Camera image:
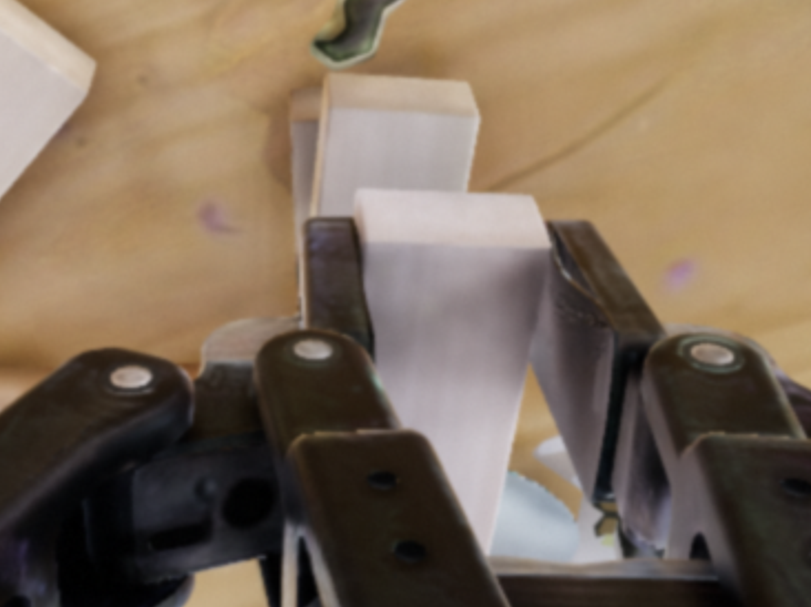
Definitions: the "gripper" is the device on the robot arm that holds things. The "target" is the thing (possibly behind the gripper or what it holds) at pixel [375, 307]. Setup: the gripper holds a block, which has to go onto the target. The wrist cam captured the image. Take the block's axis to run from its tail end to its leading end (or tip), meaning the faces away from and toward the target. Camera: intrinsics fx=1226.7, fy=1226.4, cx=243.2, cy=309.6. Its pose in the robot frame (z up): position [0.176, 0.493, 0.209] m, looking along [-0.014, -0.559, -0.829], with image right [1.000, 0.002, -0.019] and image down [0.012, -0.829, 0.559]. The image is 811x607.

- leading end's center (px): (412, 405)

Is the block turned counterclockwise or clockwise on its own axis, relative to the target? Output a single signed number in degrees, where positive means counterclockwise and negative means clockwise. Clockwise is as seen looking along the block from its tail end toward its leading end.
+1

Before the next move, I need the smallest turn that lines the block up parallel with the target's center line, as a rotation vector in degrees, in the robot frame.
[0, -1, 0]
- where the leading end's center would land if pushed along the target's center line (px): (395, 294)

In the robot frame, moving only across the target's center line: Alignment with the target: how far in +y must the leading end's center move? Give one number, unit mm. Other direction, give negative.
-3

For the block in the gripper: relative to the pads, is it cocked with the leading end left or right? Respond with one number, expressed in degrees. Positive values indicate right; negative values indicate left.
0
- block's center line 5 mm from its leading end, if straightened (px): (416, 426)
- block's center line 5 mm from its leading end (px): (416, 426)
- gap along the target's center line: 31 mm

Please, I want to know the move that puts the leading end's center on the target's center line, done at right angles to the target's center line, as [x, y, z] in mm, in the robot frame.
[-3.4, -2.8, 0.0]
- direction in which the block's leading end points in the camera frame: [0.01, -0.56, 0.83]

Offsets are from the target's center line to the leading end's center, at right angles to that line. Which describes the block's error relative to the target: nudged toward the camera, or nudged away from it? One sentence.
It's nudged toward the camera.

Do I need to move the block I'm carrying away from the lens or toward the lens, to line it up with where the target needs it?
I need to move it away from the lens.

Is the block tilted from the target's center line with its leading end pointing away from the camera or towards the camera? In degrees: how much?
0°
